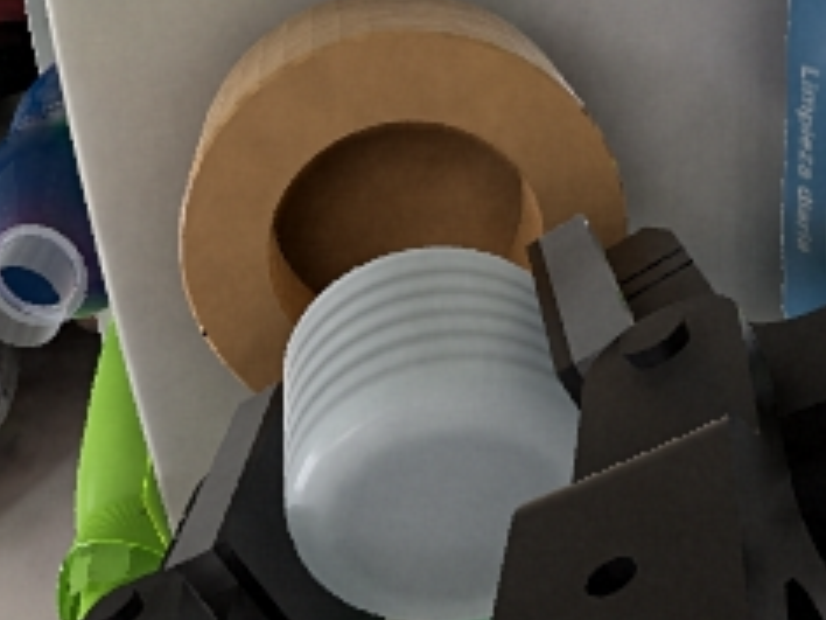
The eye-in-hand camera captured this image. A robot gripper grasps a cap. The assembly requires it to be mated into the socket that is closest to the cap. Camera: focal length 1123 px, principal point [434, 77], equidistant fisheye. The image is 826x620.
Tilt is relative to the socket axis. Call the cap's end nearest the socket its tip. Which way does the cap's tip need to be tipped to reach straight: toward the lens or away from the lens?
Away from the lens, by 4.9°.
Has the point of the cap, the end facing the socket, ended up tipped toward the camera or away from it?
Toward the camera
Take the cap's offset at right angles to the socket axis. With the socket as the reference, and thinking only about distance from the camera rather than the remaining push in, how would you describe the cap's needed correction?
Closer to the camera
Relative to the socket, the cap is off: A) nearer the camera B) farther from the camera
B
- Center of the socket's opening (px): [407, 254]
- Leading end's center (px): [431, 374]
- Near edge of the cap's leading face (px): [406, 248]
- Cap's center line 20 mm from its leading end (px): [454, 505]
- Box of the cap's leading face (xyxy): [283, 246, 575, 484]
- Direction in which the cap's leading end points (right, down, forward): [-0.10, -0.36, 0.93]
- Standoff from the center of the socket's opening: 14.6 mm
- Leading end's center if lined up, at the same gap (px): [418, 315]
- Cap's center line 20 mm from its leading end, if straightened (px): [454, 491]
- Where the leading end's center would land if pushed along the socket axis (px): [418, 308]
